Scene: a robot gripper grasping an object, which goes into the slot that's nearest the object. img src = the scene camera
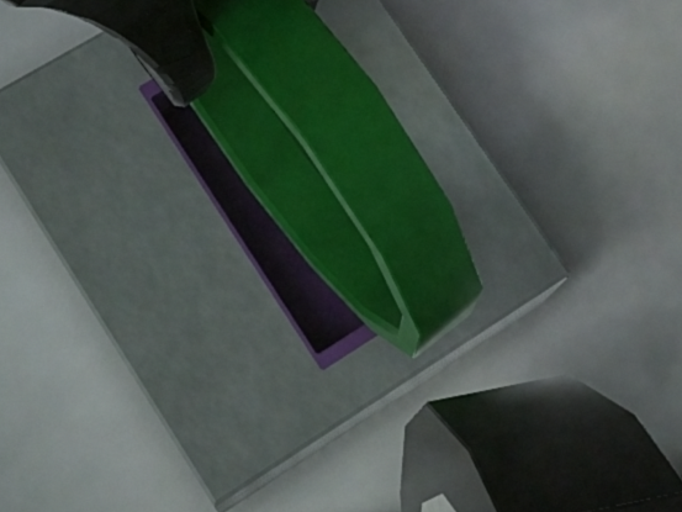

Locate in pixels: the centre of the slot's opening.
[270, 200]
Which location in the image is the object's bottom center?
[305, 207]
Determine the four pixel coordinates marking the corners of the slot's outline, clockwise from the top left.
[149, 97], [226, 53], [393, 305], [317, 354]
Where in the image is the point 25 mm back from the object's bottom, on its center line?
[302, 166]
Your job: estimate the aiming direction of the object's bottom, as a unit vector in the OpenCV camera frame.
[-0.04, 0.26, 0.97]
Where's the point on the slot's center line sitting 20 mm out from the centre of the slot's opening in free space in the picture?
[271, 171]
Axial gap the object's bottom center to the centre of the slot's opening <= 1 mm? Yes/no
no
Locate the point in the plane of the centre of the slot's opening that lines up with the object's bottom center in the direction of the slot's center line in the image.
[303, 227]
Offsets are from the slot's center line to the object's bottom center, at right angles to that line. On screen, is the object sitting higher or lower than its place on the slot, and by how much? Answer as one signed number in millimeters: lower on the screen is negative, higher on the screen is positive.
-5.1 mm
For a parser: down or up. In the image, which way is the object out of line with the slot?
down
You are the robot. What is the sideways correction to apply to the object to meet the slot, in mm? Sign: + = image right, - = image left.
-6.3 mm
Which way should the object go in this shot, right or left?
It should go left.
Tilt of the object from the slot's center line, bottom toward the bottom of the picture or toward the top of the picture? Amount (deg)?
1° down
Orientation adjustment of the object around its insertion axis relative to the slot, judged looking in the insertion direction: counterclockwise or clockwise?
clockwise
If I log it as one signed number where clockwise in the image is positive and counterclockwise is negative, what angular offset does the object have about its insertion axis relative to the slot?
-5°
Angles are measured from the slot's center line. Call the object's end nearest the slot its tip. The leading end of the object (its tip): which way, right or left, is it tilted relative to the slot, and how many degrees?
Right, 3°
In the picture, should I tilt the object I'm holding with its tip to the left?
Yes
